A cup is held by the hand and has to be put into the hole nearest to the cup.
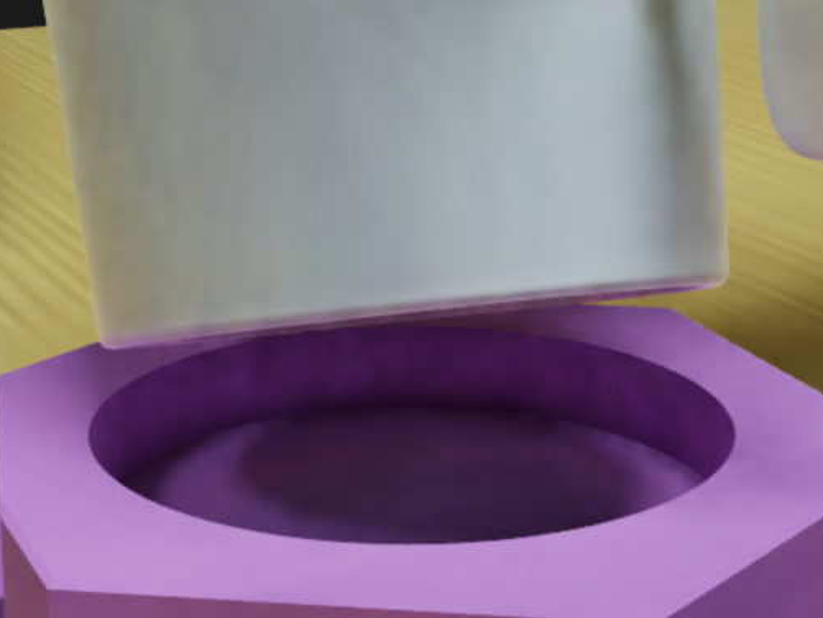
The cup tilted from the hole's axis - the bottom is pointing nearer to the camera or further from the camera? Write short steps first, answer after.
If it were straight, the cup would be seen about 73° from end-on
It's seen about 90° from end-on
Its top leans 90 - 73 = 17° further from the camera, so its bottom points nearer to the camera
So: nearer

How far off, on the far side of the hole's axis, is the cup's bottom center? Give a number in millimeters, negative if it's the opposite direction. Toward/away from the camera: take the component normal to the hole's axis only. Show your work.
Bottom at (415, 321), hole at (413, 421)
Gap along the axis ≈ 13.1 mm
Pushed straight in, it lands at (414, 420)
Its miss has a component of 0.4 px further from the camera
Scale that way ≈ 2.73 px/mm
Offset = 0.4 / 2.73 = 0.1 mm
So: 0.1

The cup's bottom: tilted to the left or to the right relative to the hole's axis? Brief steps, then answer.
Bottom at (415, 321)
30 mm back along its center line: (392, 77)
If it were straight, that would be at (417, 80)
The difference has a component of 25.4 px to the left
At about 8.27 px/mm, that's 25.4 / 8.27 = 3.1 mm
Its top leans asin(3.1 / 30) = 6° that way, so its bottom points to the right
So: right

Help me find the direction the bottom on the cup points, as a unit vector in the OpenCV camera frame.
[0.09, 1.00, 0.03]

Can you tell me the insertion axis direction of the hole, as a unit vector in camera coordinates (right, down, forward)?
[-0.01, 0.94, 0.33]

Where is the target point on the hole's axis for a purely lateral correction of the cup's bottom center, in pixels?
(414, 321)
